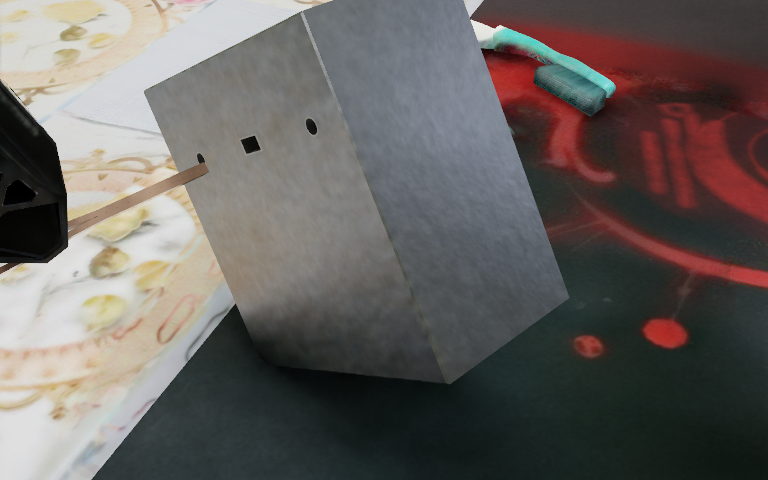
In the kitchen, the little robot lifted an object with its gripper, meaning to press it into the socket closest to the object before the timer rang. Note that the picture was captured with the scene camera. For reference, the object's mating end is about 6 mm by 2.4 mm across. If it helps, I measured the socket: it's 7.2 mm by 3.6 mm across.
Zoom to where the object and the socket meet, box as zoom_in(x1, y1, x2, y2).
zoom_in(120, 70, 320, 270)
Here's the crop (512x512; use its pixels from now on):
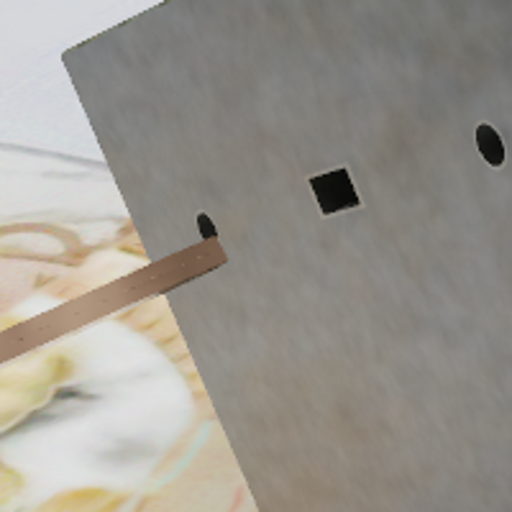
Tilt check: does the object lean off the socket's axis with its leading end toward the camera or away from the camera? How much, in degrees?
1° toward
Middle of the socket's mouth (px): (334, 191)
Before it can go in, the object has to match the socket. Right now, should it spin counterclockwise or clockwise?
clockwise
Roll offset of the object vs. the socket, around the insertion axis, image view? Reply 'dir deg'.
ccw 8
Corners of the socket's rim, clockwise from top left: (308, 179), (345, 167), (360, 204), (323, 215)
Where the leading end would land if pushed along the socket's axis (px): (335, 200)
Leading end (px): (215, 252)
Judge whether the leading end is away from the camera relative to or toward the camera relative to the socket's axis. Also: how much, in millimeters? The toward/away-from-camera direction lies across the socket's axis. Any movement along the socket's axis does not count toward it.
0.5 mm away
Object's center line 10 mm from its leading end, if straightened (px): (118, 294)
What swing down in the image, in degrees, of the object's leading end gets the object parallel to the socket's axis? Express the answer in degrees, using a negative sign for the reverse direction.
1
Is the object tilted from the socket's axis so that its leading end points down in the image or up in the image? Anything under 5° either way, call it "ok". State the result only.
ok
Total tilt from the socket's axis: 1°
